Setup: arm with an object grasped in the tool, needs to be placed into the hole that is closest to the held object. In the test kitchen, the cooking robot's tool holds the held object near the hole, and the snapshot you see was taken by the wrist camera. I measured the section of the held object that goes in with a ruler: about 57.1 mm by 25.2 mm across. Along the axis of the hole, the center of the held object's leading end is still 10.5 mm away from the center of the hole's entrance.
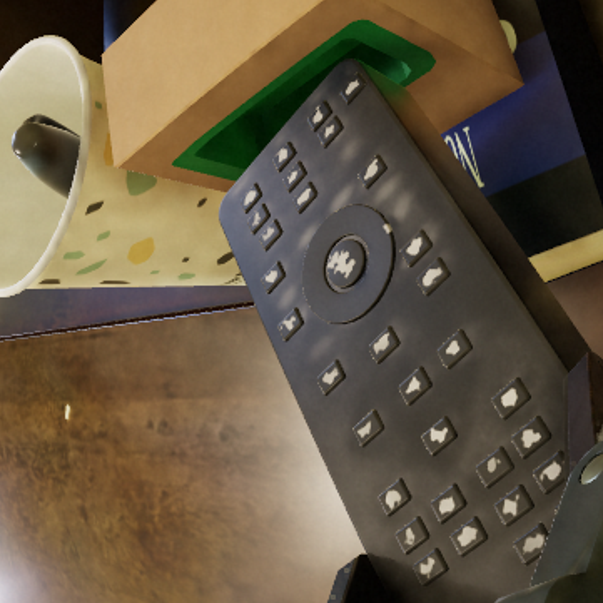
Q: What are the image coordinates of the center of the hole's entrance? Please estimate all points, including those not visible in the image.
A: (300, 112)
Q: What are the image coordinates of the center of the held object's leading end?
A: (308, 145)
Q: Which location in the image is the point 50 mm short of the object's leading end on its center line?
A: (385, 282)
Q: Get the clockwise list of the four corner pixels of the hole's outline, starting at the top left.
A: (189, 154), (348, 35), (418, 70), (263, 174)
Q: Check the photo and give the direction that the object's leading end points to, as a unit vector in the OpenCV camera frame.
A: [-0.42, -0.73, 0.55]
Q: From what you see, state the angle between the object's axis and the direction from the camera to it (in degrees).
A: 45.3°
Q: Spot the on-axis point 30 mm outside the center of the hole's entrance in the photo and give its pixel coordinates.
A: (325, 210)
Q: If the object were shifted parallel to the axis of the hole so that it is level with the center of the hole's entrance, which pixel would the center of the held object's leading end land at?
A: (300, 112)
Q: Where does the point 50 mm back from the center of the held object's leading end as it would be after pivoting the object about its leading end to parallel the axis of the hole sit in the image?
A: (352, 322)
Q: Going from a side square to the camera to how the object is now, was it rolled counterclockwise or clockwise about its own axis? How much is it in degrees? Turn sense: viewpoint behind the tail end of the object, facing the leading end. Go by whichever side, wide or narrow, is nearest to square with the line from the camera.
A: counterclockwise, 26.4°
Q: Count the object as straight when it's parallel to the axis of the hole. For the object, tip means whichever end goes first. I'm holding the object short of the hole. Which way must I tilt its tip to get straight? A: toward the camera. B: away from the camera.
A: A
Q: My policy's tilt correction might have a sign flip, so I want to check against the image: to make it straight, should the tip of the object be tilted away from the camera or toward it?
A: The tip should be tilted toward the camera.
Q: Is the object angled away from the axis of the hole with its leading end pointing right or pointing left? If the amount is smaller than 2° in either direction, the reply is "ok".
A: left
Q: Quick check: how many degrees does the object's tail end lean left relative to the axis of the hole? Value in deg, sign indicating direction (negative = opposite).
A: -10.9
